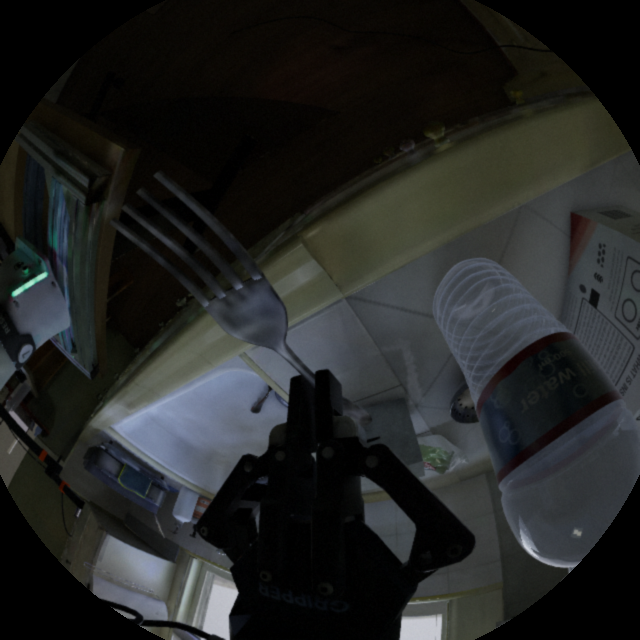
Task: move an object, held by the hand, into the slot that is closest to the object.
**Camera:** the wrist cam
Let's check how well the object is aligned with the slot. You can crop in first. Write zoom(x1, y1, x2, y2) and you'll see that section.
zoom(310, 360, 430, 480)
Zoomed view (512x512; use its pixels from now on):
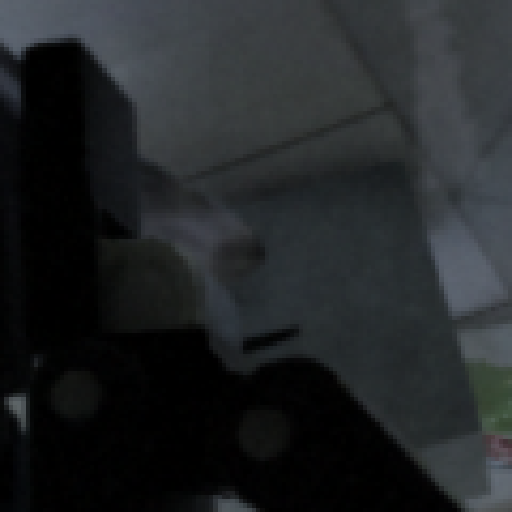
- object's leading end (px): (232, 281)
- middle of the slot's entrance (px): (242, 347)
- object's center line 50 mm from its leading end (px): (147, 201)
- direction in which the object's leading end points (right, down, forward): [0.42, 0.61, 0.67]
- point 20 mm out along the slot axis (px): (220, 305)
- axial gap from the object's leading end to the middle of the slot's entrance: 28.5 mm
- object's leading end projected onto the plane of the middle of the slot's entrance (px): (262, 343)

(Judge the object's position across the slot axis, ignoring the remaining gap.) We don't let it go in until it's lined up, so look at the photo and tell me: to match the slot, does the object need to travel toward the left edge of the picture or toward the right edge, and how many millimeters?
Toward the left edge, 4.4 mm

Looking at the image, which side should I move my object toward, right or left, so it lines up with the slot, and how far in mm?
Left, 4.4 mm

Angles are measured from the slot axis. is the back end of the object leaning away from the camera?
no

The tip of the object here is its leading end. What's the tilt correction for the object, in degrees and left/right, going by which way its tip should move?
8° left

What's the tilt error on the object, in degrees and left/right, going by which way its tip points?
8° right

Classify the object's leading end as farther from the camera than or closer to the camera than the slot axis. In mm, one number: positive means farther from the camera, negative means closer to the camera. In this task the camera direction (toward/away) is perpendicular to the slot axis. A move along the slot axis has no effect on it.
-1.6

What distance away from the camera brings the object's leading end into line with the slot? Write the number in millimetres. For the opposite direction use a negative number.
+1.6
